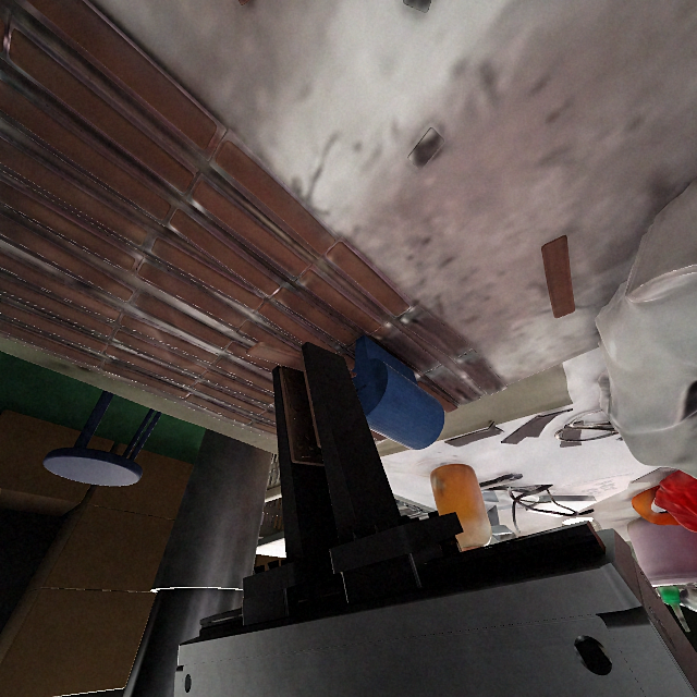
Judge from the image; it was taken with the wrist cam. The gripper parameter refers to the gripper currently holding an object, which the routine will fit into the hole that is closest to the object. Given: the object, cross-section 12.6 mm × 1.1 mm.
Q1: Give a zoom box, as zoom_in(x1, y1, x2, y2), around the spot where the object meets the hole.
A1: zoom_in(300, 290, 460, 450)
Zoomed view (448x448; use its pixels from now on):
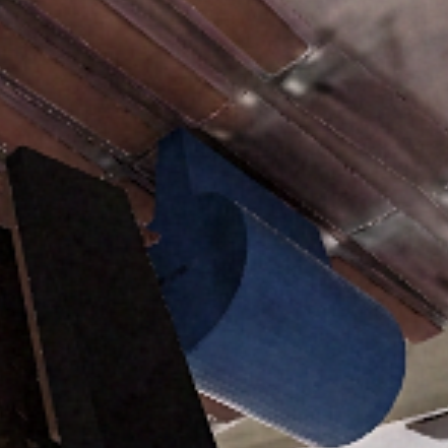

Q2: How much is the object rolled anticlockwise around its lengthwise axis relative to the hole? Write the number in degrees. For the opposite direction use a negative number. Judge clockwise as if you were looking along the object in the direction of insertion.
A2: -5.3

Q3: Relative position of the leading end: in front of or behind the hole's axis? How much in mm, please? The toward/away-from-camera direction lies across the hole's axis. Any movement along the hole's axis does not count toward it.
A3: in front, 9.9 mm

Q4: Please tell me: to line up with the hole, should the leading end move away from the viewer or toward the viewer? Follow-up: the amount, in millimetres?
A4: away, 9.9 mm

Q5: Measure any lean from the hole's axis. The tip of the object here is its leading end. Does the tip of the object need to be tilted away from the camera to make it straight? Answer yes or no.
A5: no

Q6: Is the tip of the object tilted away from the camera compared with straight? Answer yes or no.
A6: yes

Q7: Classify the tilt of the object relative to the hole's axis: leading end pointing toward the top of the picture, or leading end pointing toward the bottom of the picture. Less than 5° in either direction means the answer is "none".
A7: up

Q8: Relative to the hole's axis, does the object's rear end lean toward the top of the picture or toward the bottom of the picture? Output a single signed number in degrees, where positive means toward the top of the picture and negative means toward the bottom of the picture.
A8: -8.9

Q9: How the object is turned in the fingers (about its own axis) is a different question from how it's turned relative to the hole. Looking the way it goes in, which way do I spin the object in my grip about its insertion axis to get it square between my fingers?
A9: Counterclockwise

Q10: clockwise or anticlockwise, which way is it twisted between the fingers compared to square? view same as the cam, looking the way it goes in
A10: clockwise

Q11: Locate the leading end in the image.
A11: [141, 248]

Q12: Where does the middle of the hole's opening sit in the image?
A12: [176, 273]

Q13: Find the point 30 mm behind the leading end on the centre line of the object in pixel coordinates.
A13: [35, 215]

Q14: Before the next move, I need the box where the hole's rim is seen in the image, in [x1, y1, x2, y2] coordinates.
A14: [154, 256, 198, 288]

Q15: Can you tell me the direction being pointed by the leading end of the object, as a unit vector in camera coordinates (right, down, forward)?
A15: [0.63, 0.27, 0.73]

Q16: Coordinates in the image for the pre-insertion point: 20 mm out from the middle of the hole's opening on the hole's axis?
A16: [112, 235]

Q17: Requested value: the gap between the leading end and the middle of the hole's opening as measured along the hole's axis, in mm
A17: 18.8 mm

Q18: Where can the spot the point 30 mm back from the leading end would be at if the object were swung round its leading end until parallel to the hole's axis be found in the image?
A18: [26, 179]

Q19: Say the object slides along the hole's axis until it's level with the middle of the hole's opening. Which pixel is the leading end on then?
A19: [202, 284]
